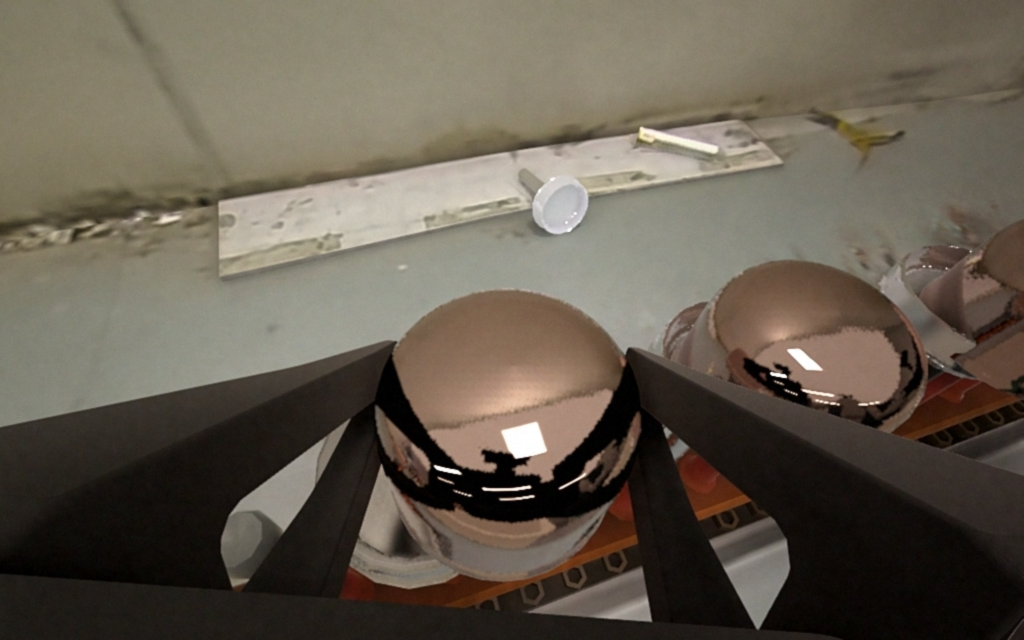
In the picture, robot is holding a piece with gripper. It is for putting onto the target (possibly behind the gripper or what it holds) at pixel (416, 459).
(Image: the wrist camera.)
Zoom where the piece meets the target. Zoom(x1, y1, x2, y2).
zoom(190, 20, 810, 640)
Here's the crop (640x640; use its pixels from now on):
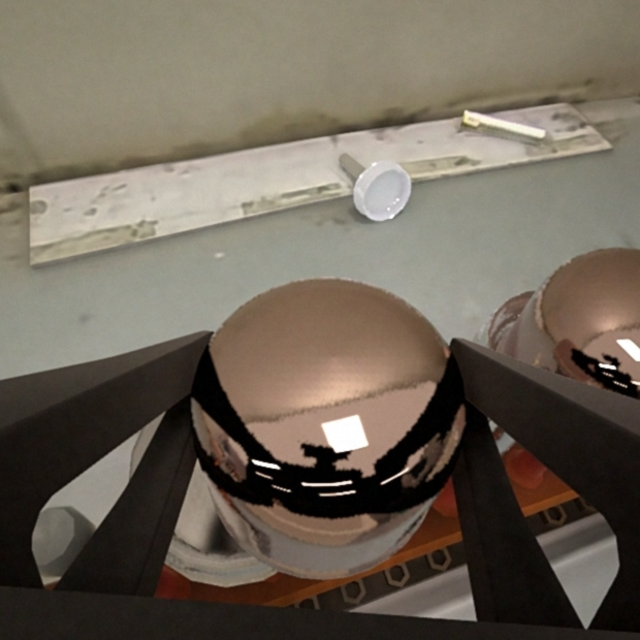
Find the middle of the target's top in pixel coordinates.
(234, 454)
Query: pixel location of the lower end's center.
(322, 449)
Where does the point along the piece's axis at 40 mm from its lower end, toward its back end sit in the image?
(333, 366)
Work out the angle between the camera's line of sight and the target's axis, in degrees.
20.8°
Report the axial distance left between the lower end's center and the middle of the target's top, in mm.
4.4 mm
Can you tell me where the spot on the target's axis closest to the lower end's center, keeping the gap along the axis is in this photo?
(231, 447)
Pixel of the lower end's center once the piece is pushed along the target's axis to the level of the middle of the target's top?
(322, 455)
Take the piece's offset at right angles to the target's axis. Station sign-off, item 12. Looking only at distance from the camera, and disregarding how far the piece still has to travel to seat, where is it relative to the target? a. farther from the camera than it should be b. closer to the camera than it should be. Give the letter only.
b
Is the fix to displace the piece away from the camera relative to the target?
Yes
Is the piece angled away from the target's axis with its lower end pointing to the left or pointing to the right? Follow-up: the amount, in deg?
Left, 0.9°
